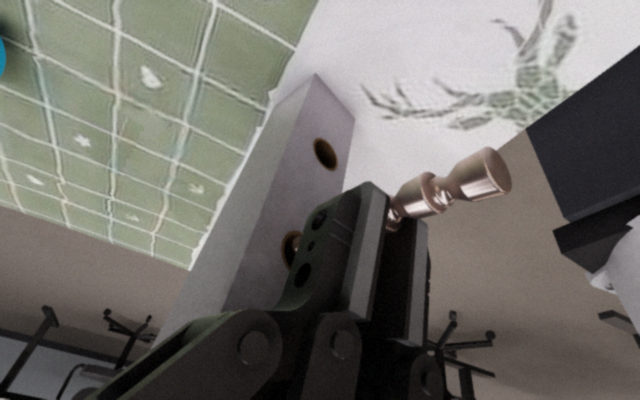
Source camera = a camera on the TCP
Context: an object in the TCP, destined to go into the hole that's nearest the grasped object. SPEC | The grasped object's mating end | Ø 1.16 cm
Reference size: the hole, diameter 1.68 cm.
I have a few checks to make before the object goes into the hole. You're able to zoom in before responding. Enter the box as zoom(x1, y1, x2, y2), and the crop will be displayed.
zoom(240, 200, 350, 310)
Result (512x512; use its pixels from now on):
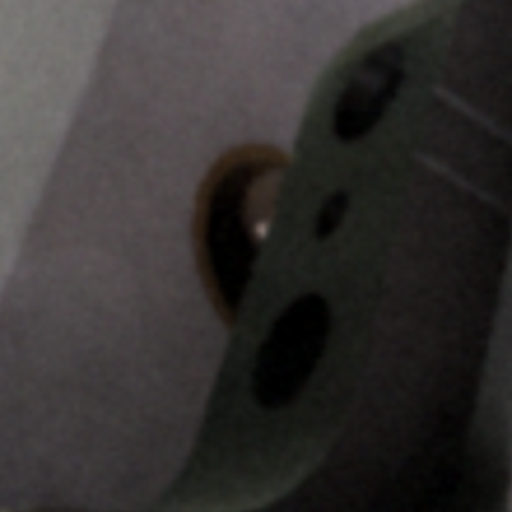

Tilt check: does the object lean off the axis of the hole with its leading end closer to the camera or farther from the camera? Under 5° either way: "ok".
Farther

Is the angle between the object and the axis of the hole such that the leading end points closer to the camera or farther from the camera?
Farther

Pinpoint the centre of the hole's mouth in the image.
(278, 252)

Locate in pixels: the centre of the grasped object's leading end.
(280, 219)

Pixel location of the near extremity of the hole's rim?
(213, 278)

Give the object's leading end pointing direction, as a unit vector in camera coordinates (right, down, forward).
[-0.60, 0.33, 0.73]

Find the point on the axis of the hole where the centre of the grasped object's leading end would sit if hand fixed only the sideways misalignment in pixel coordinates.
(292, 247)

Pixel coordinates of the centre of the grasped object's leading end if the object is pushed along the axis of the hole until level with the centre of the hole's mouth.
(266, 225)

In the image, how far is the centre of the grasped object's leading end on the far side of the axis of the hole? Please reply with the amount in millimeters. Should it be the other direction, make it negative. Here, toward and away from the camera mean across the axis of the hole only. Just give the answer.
0
